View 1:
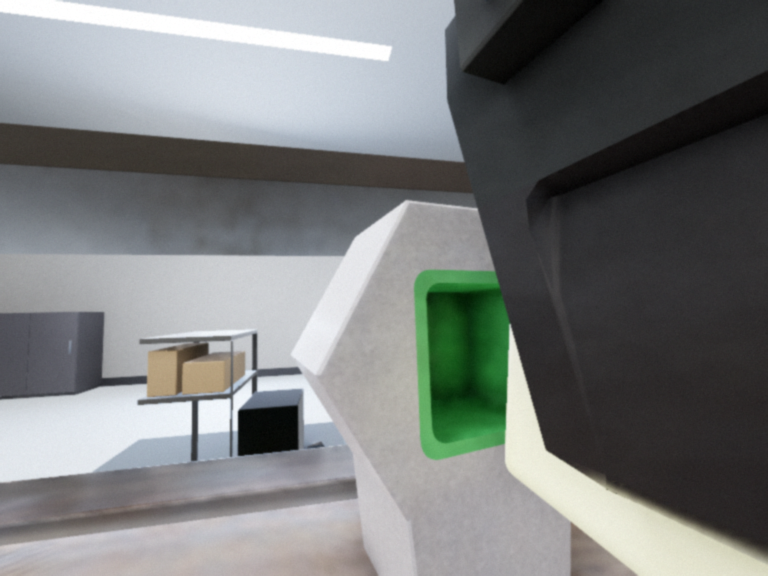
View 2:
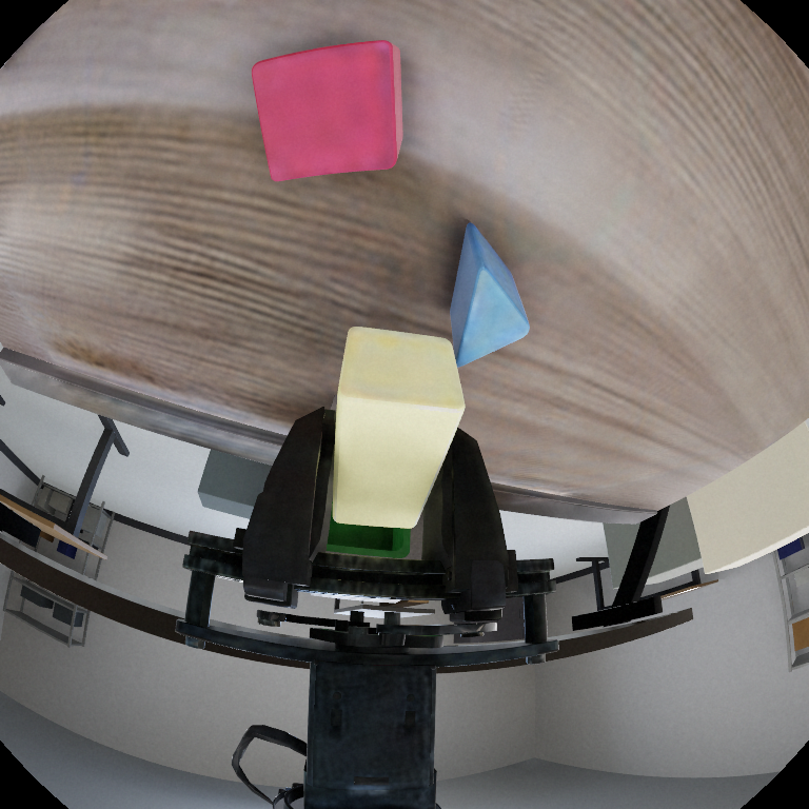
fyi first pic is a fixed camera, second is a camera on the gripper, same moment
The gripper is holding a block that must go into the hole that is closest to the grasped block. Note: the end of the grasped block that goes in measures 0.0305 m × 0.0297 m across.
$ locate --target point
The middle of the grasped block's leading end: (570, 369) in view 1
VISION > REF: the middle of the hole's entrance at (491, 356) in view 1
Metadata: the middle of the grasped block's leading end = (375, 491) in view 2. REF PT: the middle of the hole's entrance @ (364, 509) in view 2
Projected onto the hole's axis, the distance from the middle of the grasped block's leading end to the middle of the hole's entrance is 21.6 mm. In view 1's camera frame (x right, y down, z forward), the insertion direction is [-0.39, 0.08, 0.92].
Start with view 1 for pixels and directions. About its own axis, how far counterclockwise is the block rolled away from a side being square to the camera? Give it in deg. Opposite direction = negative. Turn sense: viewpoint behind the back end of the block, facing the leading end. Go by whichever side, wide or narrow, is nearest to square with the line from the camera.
20

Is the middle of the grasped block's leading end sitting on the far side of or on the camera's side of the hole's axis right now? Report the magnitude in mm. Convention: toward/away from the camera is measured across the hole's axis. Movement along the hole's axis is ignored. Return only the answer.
Camera's side, 2.2 mm

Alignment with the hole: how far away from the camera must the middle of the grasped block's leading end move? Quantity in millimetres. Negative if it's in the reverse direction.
2.2

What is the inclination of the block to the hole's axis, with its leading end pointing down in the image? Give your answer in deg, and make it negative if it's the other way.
-9

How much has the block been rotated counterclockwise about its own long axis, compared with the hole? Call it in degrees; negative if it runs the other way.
1

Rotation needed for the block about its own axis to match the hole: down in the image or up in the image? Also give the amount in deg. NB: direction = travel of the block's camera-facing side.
Up, 1°

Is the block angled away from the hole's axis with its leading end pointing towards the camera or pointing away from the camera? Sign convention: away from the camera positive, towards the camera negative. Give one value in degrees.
-3

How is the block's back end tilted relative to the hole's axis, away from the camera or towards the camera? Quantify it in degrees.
Away, 3°
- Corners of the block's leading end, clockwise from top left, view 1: (506, 282), (629, 279), (619, 436), (499, 476)
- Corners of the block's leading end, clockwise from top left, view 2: (338, 455), (413, 462), (416, 530), (331, 524)
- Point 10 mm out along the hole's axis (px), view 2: (367, 500)
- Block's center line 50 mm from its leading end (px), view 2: (397, 391)
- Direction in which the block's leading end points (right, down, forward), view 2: [-0.17, 0.71, 0.69]
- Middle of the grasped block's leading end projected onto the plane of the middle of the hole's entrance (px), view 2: (369, 510)
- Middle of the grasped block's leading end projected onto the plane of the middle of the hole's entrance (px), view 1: (484, 355)

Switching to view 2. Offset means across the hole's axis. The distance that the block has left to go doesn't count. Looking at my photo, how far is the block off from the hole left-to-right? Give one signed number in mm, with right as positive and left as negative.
+2.1 mm

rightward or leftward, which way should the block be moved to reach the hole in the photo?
leftward
